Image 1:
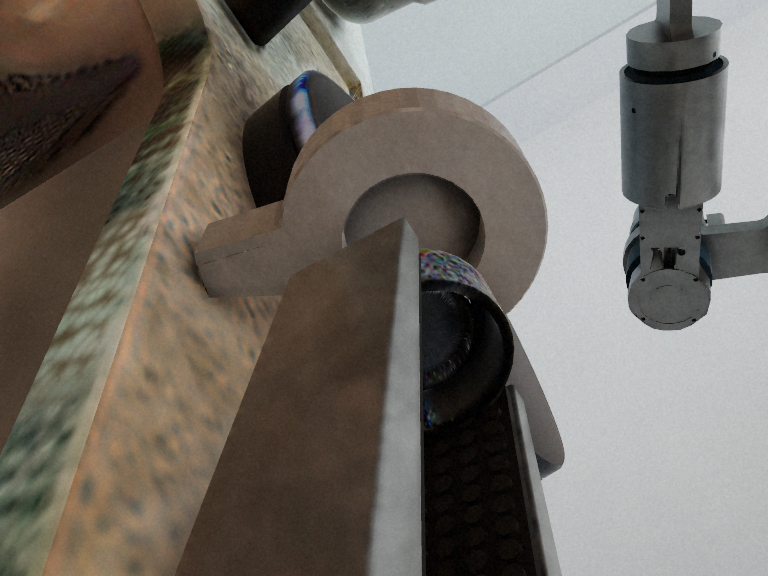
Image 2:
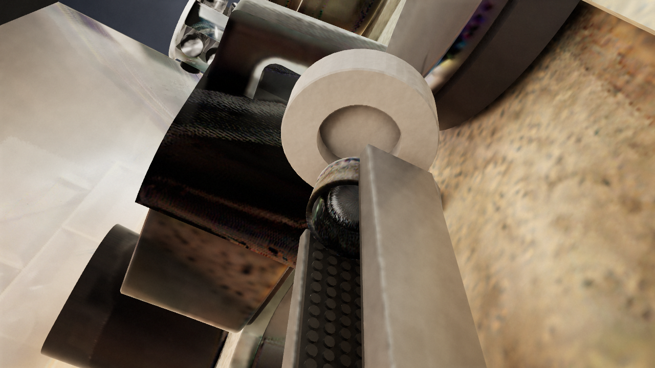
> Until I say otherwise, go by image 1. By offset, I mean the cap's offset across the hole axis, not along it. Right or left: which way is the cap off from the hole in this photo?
It's off to the left.

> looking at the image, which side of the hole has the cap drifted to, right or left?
left

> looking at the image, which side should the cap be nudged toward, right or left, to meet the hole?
right

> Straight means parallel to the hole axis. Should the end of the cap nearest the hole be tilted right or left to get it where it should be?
right

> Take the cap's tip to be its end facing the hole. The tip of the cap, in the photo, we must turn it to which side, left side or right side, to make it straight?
right

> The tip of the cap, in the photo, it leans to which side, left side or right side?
left

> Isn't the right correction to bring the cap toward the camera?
Yes

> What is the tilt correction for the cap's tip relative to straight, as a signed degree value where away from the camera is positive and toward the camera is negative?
-2.9°

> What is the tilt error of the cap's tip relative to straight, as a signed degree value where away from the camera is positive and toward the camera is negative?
+2.9°
